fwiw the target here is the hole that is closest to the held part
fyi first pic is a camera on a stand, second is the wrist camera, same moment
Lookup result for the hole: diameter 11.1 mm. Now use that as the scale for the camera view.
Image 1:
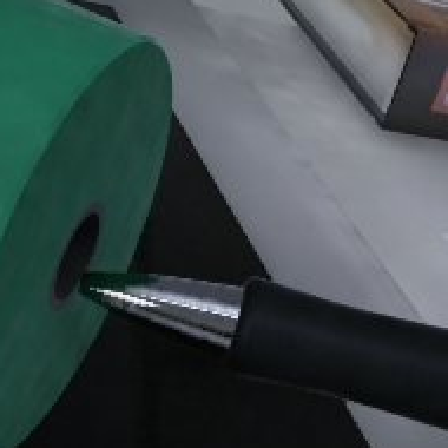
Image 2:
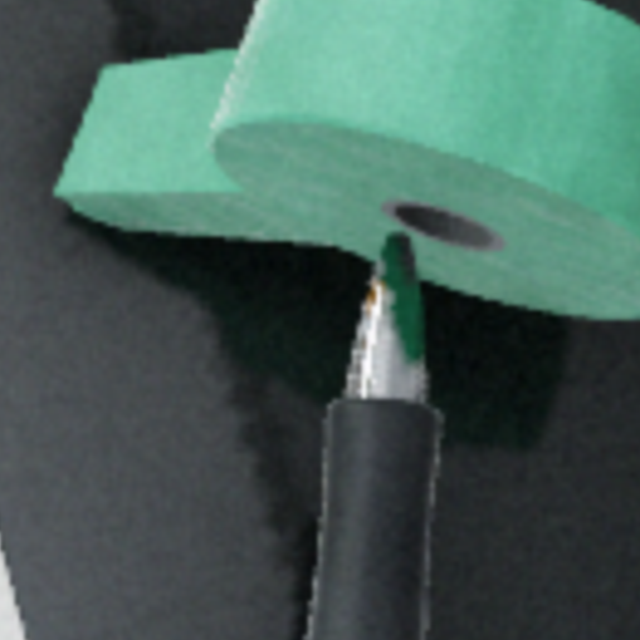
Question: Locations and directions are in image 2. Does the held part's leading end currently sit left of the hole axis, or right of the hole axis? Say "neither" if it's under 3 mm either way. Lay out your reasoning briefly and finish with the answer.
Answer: Leading end at [399, 235], hole at [443, 226]
Gap along the axis ≈ 2.4 mm
Pushed straight in, it lands at [406, 214]
Its miss has a component of 39.0 px left
Scale that way ≈ 9.48 px/mm
Offset = 39.0 / 9.48 = 4.1 mm
Answer: Left
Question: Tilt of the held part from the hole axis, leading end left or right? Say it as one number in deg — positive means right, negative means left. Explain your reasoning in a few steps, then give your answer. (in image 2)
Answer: Leading end at [399, 235]
30 mm back along its center line: [375, 527]
If it were straight, that would be at [308, 513]
The difference has a component of 68.1 px right
At about 10.0 px/mm, that's 68.1 / 10.0 = 6.8 mm
Its back end leans asin(6.8 / 30) = 13° that way, so its leading end points left
Answer: -13
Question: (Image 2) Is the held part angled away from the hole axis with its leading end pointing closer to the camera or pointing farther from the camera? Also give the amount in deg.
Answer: 1° farther
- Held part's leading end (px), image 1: [80, 282]
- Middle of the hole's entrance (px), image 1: [77, 256]
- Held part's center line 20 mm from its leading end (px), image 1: [251, 327]
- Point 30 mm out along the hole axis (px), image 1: [315, 356]
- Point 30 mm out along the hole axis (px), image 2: [354, 503]
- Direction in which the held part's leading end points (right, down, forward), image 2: [0.09, -0.93, 0.36]
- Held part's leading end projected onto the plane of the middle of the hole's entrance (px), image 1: [61, 274]
